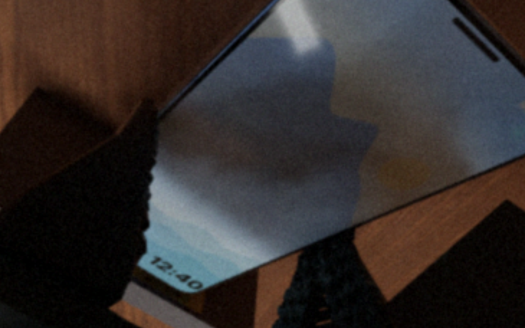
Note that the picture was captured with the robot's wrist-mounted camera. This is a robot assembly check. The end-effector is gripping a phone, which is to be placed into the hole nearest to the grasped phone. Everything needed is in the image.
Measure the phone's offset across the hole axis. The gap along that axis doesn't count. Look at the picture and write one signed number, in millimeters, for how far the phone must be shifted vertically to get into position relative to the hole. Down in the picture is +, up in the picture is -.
+2.4 mm
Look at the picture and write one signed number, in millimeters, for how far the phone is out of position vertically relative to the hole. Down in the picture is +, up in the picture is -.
-2.4 mm
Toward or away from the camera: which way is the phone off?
Toward the camera
